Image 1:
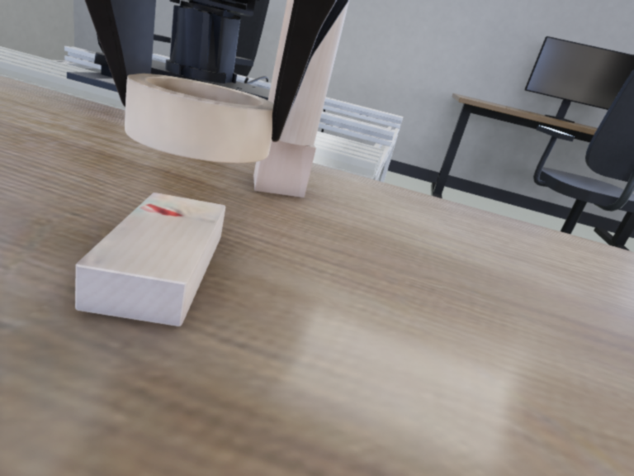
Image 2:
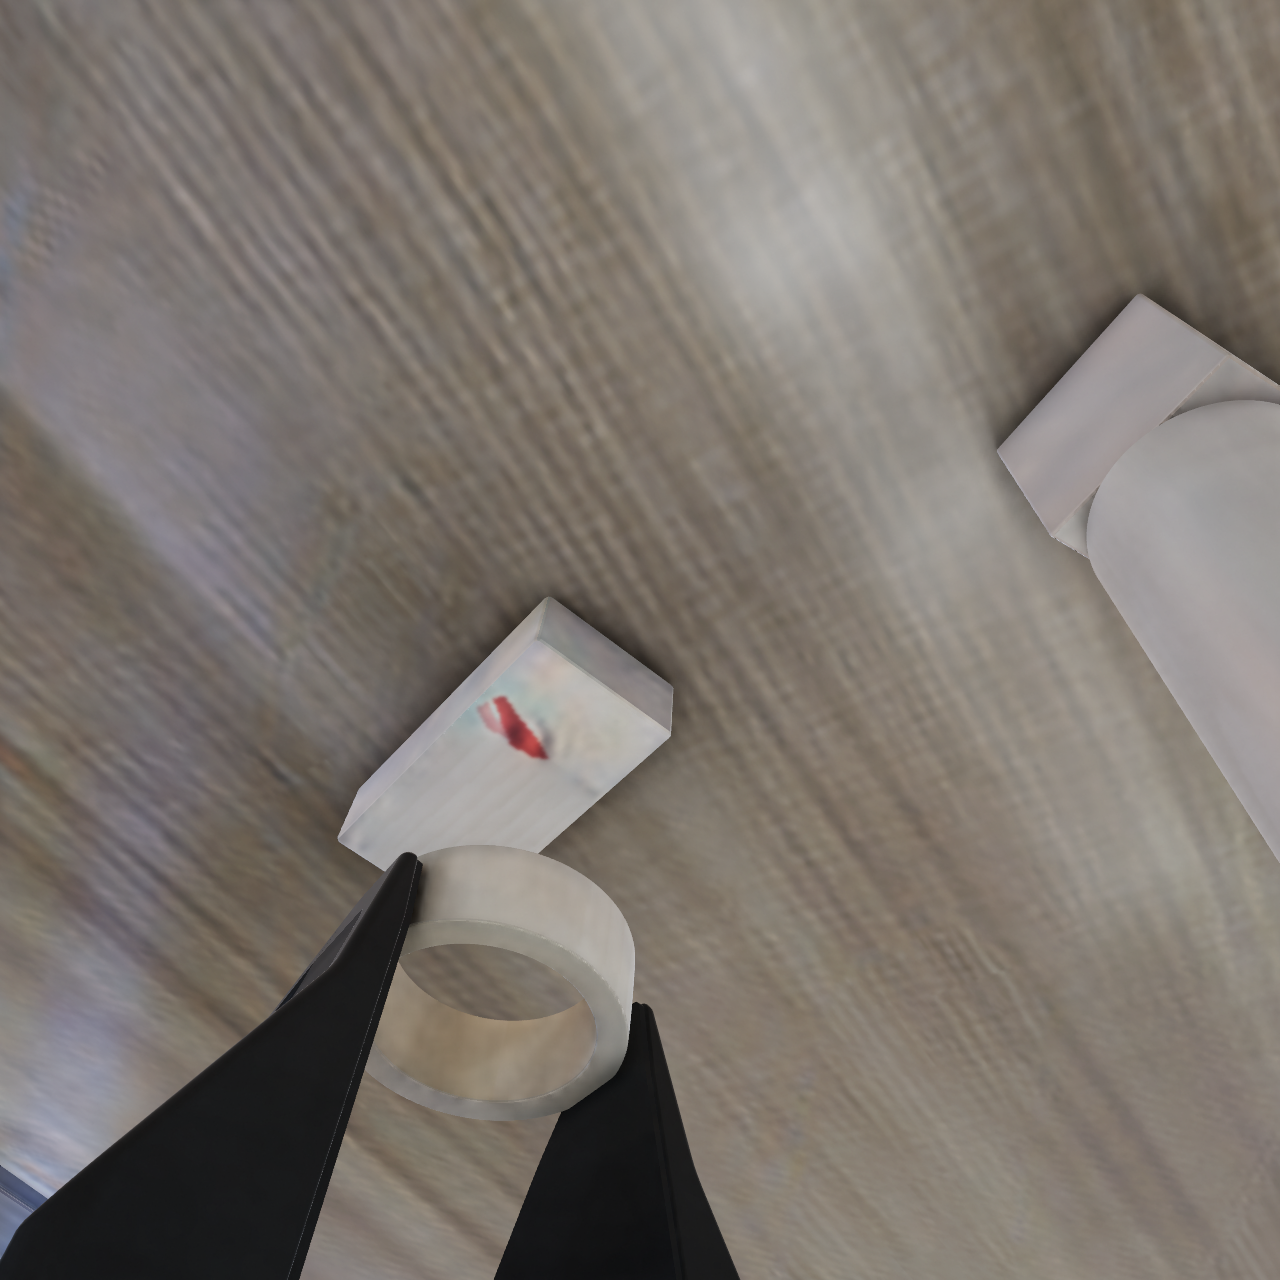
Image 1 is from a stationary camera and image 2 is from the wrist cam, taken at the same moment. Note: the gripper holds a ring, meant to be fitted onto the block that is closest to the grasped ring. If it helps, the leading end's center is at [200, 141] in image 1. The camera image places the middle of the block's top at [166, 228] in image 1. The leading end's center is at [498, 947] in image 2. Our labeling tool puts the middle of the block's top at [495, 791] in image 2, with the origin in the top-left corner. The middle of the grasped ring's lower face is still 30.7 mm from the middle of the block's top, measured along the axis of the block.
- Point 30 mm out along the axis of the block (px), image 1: [173, 138]
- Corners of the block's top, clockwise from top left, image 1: [73, 263], [152, 190], [226, 204], [187, 283]
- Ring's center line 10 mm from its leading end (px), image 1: [204, 108]
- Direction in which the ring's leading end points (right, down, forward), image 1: [-0.23, 0.89, 0.39]
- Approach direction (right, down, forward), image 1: [-0.21, 0.89, 0.40]
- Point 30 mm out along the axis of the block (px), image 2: [456, 917]
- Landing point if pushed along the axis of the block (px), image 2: [532, 816]
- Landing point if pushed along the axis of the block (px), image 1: [191, 232]
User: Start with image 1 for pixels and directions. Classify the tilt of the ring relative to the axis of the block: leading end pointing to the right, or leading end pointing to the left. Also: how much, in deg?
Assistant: 1° left
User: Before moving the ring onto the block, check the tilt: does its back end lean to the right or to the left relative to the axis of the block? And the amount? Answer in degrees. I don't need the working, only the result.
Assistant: 1° right
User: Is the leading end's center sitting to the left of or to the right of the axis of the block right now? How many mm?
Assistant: 7.9 mm right
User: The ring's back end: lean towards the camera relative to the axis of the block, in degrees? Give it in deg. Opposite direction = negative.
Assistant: -1
